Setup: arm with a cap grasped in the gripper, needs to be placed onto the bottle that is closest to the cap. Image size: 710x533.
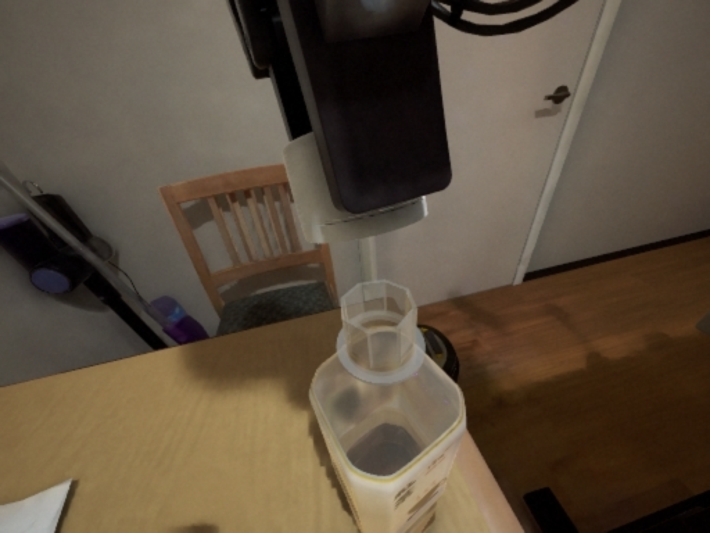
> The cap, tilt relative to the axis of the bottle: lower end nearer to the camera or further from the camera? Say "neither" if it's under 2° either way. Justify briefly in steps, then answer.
If it were straight, the cap would be seen about 65° from end-on
It's seen about 80° from end-on
Its top leans 80 - 65 = 15° further from the camera, so its lower end points nearer to the camera
Answer: nearer

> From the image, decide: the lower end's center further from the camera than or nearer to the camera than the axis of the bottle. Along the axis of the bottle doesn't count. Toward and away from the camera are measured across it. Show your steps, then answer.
Lower end at (365, 224), bottle at (377, 303)
Gap along the axis ≈ 29.4 mm
Pushed straight on, it lands at (371, 308)
Its miss has a component of 4.8 px nearer to the camera
Scale that way ≈ 2.14 px/mm
Offset = 4.8 / 2.14 = 2.2 mm
Answer: nearer

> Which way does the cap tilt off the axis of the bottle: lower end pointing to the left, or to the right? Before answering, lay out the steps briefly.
Lower end at (365, 224)
10 mm back along its center line: (356, 184)
If it were straight, that would be at (361, 185)
The difference has a component of 6.0 px to the left
At about 4.19 px/mm, that's 6.0 / 4.19 = 1.4 mm
Its top leans asin(1.4 / 10) = 8° that way, so its lower end points to the right
Answer: right
